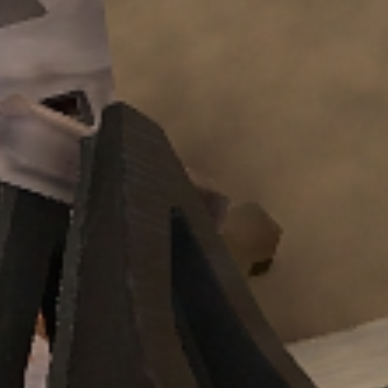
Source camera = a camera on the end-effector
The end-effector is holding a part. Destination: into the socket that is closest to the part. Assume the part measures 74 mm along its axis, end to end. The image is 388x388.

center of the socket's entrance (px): (239, 241)
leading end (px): (204, 211)
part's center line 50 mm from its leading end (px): (23, 142)
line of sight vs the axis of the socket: 24°
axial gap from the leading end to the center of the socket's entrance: 3.5 mm
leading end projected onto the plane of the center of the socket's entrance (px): (209, 218)
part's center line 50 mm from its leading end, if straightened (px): (97, 73)

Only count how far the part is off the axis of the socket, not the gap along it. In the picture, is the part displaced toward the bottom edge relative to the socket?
No

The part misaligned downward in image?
No

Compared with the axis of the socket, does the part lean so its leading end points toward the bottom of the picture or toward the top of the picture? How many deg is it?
up, 7°

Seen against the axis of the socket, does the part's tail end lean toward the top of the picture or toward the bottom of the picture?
down
